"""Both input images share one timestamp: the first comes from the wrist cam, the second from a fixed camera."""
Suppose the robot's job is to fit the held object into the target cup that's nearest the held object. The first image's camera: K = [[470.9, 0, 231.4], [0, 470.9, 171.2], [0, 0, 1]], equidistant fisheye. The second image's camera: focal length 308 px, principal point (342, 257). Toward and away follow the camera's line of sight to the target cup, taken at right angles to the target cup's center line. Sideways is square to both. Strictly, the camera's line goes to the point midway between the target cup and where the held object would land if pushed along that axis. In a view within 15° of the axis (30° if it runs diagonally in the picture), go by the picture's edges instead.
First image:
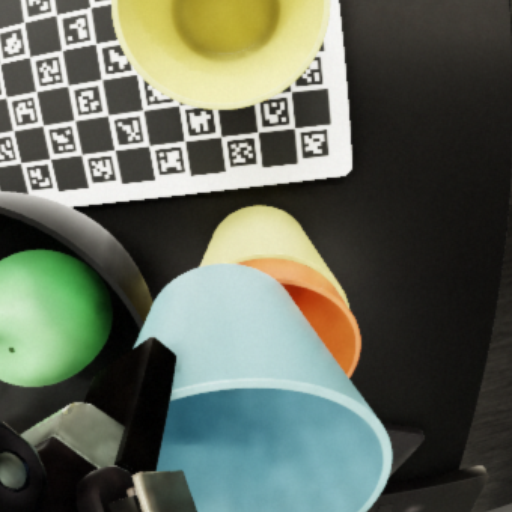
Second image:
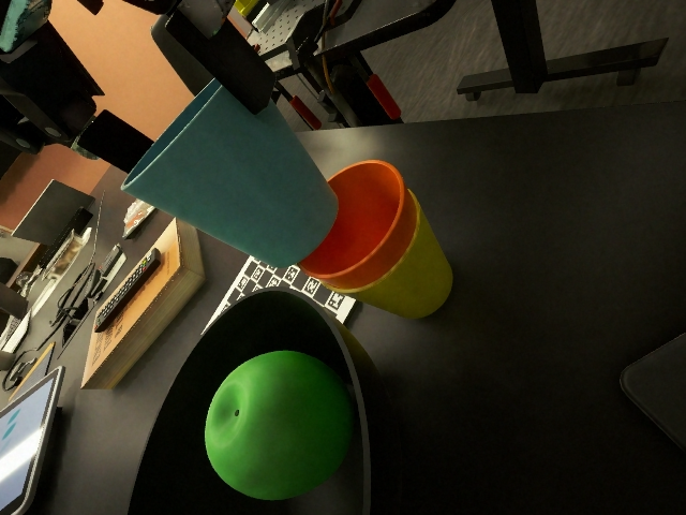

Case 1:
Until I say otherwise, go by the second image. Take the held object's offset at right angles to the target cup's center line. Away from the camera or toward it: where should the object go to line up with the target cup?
Toward it
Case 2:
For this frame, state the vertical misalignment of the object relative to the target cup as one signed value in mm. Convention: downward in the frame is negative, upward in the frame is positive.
-20.8 mm
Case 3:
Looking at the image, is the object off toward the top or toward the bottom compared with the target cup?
It's off toward the bottom of the image.
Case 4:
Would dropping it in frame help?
No
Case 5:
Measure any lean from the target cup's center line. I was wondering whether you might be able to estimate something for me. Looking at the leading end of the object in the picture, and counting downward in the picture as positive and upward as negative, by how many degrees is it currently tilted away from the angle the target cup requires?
+4°
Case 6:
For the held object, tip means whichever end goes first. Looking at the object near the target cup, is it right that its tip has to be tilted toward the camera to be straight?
No
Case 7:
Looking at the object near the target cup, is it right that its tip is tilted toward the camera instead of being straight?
Yes
